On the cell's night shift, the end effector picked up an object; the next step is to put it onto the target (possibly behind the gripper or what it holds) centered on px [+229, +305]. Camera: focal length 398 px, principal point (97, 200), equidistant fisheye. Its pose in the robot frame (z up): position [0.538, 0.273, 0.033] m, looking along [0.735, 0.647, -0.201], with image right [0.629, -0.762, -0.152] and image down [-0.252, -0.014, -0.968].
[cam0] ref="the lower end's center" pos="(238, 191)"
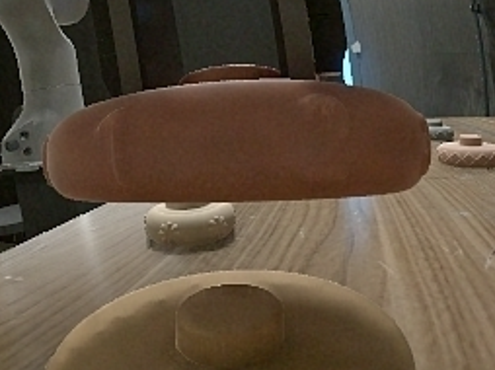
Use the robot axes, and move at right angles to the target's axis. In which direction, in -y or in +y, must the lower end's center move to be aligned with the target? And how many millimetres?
+y, 1 mm
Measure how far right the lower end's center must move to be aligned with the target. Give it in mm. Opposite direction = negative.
-4
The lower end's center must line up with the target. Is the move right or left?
Left
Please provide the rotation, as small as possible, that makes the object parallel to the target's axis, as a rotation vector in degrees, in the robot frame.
[1, -11, 0]
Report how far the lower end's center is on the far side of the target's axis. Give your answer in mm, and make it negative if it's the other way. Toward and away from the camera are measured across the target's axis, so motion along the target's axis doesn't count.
7
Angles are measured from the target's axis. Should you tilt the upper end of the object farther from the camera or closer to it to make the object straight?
closer
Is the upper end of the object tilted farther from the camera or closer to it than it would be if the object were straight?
farther
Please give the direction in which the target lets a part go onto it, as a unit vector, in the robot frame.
[0.00, 0.00, -1.00]
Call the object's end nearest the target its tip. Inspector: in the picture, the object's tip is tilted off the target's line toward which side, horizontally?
Left
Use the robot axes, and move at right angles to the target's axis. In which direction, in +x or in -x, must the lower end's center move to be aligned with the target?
-x
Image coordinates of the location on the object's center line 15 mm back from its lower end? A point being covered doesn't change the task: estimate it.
(235, 126)
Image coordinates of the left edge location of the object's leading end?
(74, 196)
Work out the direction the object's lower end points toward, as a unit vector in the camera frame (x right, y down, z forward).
[0.04, 1.00, 0.05]
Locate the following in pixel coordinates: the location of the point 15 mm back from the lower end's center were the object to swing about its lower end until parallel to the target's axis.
(232, 126)
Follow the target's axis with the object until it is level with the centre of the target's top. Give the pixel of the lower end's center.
(243, 290)
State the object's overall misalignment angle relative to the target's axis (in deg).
10.8°
